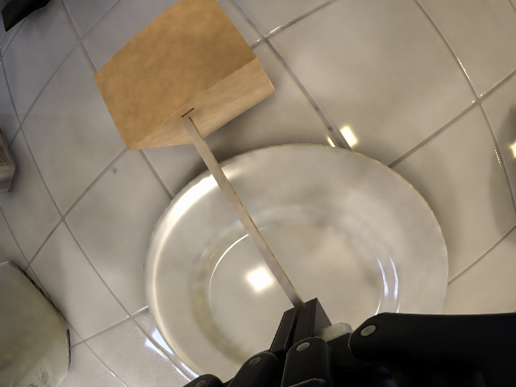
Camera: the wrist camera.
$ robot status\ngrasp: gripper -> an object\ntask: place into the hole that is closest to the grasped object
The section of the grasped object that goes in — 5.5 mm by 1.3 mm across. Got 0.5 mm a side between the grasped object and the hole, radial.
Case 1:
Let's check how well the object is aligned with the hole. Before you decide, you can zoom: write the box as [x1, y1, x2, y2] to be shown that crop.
[150, 80, 250, 180]
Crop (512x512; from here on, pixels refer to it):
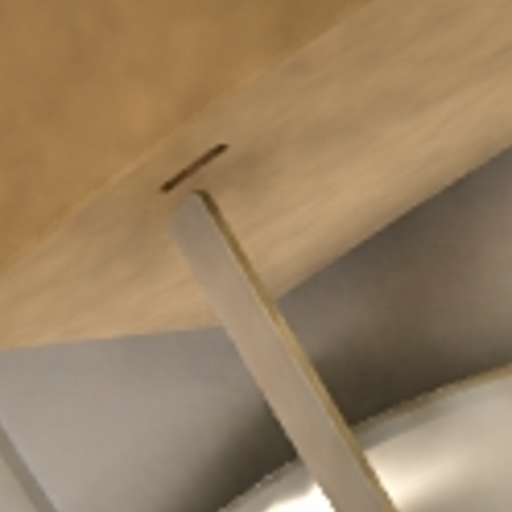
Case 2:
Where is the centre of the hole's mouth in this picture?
(191, 169)
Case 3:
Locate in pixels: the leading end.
(185, 206)
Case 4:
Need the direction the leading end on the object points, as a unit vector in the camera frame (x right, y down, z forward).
[-0.52, -0.86, 0.01]
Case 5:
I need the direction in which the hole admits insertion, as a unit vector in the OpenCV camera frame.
[-0.51, -0.85, -0.11]
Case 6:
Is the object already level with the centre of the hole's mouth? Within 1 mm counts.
yes
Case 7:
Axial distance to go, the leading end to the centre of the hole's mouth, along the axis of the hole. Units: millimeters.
0.9 mm
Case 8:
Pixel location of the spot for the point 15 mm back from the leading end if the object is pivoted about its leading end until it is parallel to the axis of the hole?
(277, 364)
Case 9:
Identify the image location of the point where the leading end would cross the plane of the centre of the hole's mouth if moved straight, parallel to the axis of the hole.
(180, 197)
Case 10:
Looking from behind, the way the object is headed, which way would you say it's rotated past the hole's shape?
Counterclockwise.
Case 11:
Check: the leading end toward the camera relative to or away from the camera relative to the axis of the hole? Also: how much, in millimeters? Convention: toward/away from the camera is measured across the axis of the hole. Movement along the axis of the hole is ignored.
5.2 mm away
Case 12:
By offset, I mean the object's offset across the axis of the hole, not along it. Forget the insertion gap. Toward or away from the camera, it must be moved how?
Toward the camera
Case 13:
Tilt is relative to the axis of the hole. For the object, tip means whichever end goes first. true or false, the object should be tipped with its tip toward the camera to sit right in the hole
true
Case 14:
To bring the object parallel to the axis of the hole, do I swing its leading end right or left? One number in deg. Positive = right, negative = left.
0
